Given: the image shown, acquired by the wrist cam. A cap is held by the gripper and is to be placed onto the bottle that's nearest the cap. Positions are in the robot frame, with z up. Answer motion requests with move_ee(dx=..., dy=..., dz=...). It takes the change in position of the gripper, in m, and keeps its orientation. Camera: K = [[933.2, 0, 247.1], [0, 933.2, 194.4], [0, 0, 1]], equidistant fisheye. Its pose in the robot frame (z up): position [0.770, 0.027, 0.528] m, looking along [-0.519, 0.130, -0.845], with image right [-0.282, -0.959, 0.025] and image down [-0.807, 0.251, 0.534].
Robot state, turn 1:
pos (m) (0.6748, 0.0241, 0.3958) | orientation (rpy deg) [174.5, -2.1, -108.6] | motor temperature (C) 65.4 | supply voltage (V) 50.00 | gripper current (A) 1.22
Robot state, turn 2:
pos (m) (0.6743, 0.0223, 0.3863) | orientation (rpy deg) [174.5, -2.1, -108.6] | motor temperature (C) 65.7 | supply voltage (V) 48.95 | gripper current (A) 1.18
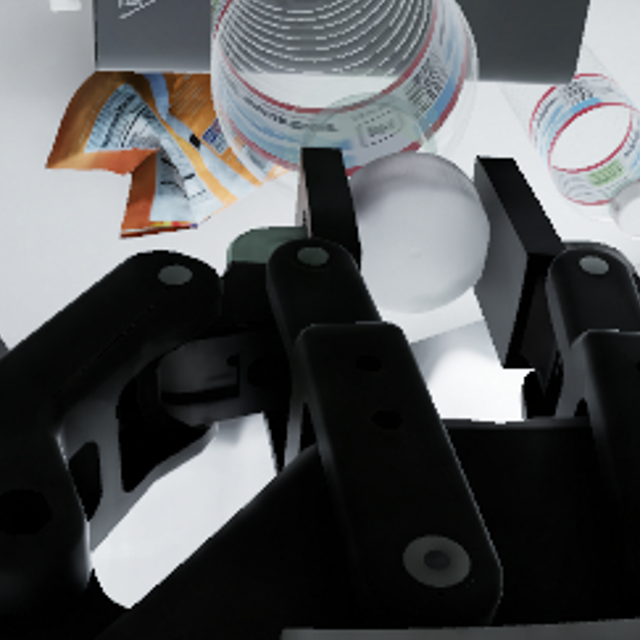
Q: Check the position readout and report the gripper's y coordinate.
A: 0.0223 m
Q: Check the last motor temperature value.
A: 65.7 C
